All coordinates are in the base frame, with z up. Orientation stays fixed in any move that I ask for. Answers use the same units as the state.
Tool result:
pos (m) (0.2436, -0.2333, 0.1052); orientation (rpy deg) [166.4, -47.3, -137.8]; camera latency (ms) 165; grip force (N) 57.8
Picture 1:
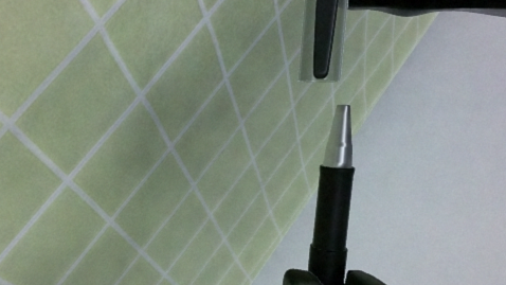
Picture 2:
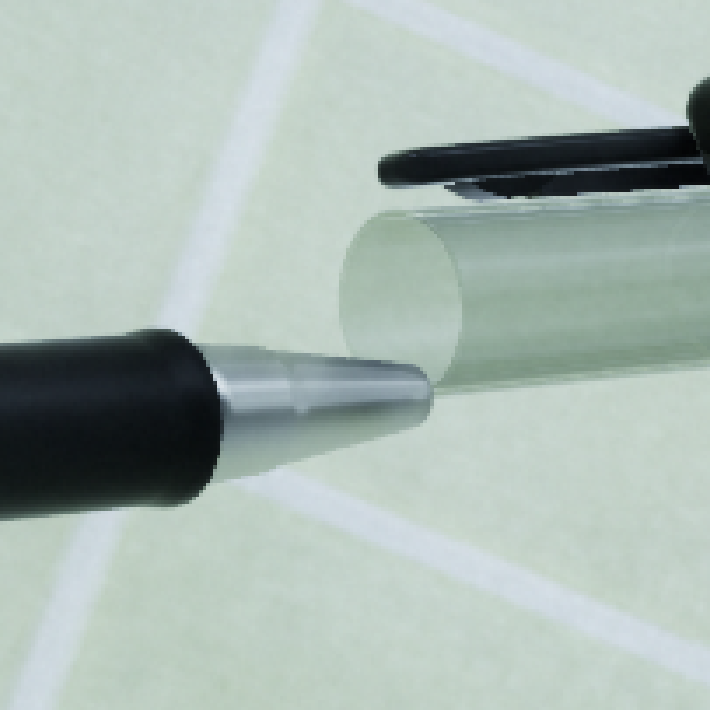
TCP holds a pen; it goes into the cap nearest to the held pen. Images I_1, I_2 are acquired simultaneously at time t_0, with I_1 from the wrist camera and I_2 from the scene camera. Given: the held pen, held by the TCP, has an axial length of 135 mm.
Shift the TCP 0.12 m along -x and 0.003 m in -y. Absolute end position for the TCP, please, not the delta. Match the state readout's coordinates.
(0.1236, -0.2363, 0.1052)
